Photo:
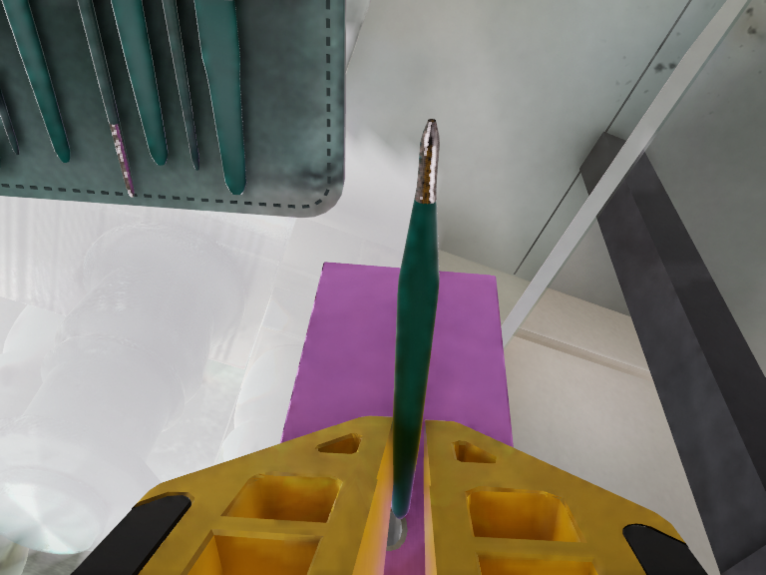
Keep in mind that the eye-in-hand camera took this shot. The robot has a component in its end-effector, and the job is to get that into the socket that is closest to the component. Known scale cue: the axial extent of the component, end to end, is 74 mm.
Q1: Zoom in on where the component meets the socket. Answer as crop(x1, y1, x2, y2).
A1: crop(300, 345, 530, 575)
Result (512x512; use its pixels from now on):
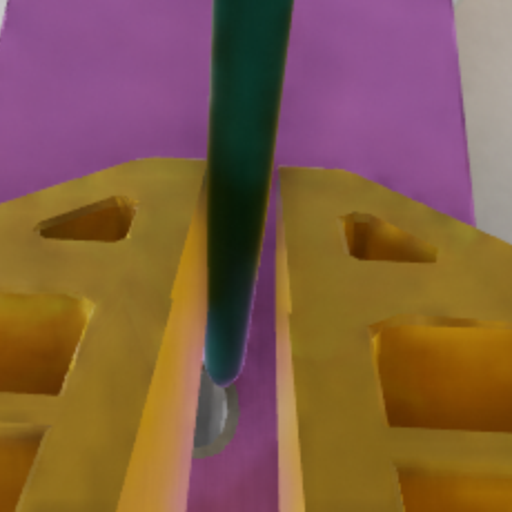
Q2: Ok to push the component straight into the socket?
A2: Not yet. Shift the component 3.7 mm to the left and 2.1 mm further from the camera. Then push it straight in.
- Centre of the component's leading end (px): (222, 379)
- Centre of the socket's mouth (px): (173, 404)
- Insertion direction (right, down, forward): [-0.04, 0.77, 0.63]
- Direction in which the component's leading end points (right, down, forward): [-0.03, 0.76, 0.65]
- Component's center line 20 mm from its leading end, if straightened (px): (239, 220)
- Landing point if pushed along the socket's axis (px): (216, 433)
